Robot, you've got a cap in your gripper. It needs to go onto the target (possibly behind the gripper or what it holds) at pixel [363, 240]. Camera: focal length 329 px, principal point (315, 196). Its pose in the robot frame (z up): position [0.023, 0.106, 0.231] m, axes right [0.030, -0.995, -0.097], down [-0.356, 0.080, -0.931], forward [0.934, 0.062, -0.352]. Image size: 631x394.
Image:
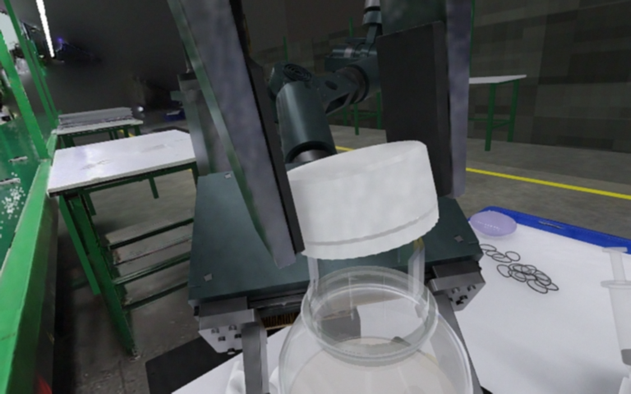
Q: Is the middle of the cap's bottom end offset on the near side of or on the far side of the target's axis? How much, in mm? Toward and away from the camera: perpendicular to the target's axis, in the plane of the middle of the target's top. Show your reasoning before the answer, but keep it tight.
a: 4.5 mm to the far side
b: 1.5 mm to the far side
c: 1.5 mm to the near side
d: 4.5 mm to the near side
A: Lower end at (363, 226), target at (363, 240)
Gap along the axis ≈ 6.8 mm
Pushed straight on, it lands at (364, 248)
Its miss has a component of 7.9 px to the near side
Scale that way ≈ 1.77 px/mm
Offset = 7.9 / 1.77 = 4.5 mm
=> d

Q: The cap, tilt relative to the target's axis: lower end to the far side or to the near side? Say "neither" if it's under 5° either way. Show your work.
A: If it were straight, the cap would be seen about 64° from end-on
It's seen about 71° from end-on
Its back end leans 71 - 64 = 7° to the far side, so its lower end points to the near side
=> Near side

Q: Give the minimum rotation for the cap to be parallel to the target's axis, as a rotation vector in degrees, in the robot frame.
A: [10, -8, 0]

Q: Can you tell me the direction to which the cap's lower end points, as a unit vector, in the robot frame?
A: [-0.13, -0.17, -0.98]

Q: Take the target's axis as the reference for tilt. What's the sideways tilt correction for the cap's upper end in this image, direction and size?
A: Right, 10°

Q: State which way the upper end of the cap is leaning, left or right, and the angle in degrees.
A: Left, 10 degrees

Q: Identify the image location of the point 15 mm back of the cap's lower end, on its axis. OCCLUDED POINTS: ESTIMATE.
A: (350, 172)

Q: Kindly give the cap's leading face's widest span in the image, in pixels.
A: 148 px

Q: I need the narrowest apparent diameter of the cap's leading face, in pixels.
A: 50 px

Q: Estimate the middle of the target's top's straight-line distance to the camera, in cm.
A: 9.6 cm

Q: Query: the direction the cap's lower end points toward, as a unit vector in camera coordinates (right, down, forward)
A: [0.26, 0.94, 0.21]

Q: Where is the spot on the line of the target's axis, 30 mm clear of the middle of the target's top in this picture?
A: (358, 136)

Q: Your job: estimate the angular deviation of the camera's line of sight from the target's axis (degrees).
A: 61°

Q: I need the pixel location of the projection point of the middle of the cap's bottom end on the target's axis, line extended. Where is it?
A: (362, 219)
